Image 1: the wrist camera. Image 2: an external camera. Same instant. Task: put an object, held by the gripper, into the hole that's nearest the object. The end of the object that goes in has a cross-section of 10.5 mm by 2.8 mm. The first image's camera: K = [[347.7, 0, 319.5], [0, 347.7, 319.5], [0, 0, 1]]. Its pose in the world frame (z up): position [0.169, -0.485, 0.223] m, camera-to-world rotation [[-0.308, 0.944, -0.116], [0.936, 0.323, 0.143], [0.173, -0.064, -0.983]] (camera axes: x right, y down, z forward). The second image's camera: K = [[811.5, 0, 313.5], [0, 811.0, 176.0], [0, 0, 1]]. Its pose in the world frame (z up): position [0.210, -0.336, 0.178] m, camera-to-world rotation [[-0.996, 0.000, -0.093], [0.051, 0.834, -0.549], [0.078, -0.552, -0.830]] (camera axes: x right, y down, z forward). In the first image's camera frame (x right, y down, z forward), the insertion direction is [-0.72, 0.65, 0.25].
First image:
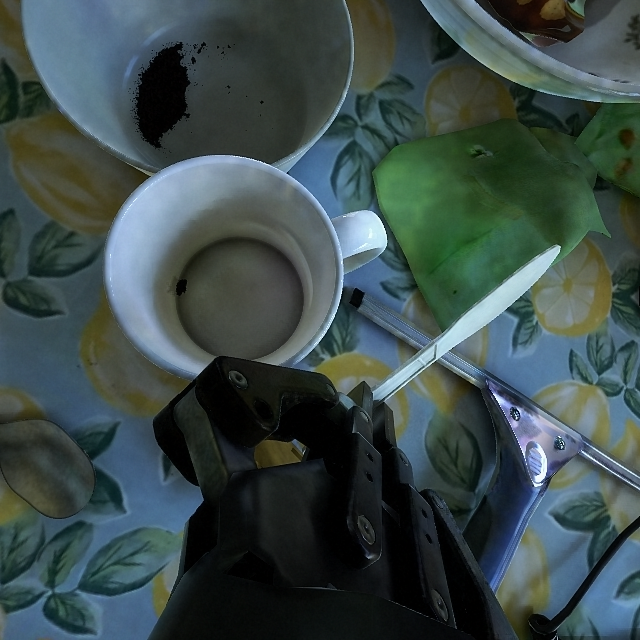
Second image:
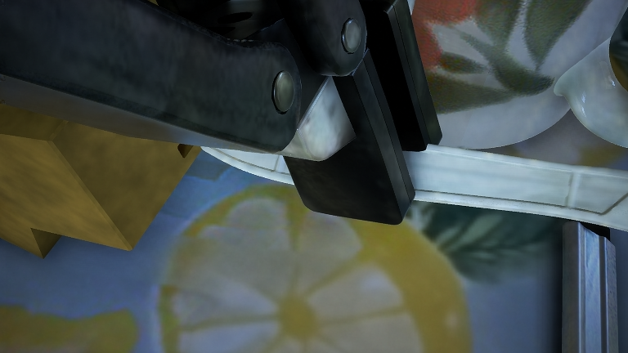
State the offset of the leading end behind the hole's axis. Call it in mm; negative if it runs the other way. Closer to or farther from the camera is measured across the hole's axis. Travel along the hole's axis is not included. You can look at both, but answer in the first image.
+1.8
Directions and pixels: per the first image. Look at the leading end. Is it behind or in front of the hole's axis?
behind
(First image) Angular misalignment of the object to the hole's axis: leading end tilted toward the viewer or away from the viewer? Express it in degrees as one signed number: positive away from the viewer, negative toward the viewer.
0
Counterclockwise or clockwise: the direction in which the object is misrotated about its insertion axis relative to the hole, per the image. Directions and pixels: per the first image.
counterclockwise
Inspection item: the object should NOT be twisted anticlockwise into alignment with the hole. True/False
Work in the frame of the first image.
True
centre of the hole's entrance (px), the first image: (299,456)
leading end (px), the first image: (303,452)
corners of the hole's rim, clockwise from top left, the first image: (292,446), (307,461), (305,466), (291,451)
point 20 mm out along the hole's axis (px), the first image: (325,435)
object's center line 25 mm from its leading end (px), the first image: (336,426)
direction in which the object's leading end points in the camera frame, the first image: [-0.72, 0.64, 0.25]
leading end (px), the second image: (203,142)
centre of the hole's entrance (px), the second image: (193,134)
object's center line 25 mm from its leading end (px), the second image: (298,156)
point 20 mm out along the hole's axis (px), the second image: (267,144)
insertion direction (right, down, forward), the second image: [-0.86, -0.13, 0.50]
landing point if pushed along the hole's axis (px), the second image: (195,141)
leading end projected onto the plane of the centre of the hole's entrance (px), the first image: (300,455)
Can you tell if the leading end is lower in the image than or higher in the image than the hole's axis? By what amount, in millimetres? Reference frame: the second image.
1.5 mm lower
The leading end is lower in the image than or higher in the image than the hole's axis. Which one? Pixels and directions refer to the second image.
lower
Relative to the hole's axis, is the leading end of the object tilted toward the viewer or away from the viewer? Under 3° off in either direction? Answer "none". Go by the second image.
none
